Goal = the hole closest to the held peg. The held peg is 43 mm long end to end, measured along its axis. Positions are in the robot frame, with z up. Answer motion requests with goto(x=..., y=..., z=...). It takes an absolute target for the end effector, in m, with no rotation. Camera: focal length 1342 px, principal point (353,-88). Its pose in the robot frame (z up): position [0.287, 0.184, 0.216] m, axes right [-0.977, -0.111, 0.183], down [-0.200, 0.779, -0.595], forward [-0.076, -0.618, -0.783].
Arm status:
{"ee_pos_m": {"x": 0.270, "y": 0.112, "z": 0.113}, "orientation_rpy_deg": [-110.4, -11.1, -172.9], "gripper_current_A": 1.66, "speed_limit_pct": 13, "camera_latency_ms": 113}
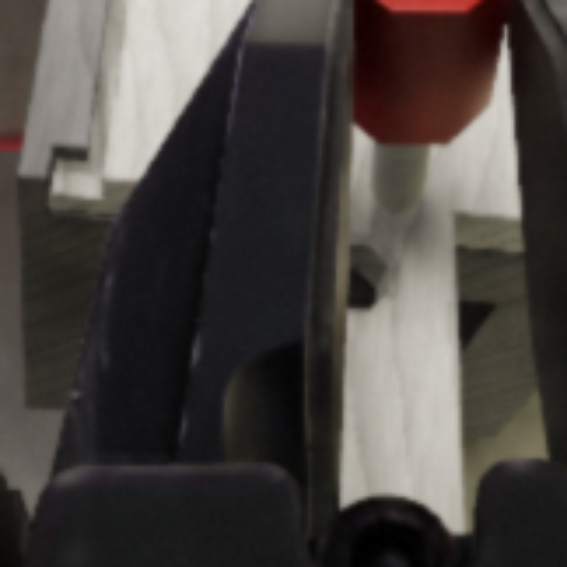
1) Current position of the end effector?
{"x": 0.270, "y": 0.112, "z": 0.113}
